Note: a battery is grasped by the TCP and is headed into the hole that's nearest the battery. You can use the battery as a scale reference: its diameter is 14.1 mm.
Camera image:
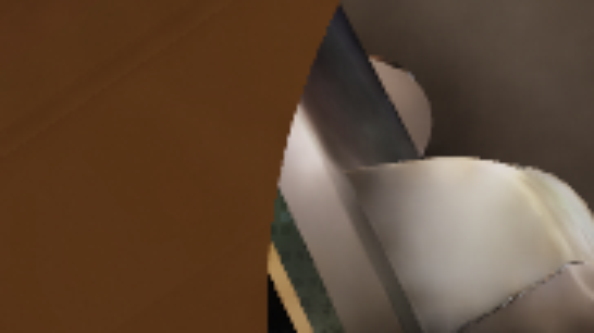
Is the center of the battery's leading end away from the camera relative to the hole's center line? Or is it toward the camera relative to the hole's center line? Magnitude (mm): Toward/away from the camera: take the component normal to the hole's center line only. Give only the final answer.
toward, 4 mm
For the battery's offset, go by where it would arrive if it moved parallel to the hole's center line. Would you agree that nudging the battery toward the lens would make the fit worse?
Yes
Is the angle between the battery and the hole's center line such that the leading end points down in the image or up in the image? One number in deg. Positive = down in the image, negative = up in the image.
1
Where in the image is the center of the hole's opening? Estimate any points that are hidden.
(365, 122)
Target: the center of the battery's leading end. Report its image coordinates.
(382, 126)
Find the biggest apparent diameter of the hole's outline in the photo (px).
134 px
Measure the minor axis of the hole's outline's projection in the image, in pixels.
120 px
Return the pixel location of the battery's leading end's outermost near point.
(434, 138)
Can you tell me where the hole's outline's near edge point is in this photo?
(425, 136)
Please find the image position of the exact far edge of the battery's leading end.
(332, 114)
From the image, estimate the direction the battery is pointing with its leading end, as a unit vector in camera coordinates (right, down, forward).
[0.42, 0.14, 0.90]
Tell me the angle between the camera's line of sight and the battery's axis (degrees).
26°
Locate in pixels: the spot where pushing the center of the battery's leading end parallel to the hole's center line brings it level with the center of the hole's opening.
(391, 128)
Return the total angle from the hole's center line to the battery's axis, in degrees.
1°
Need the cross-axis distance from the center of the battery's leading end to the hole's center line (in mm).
4 mm
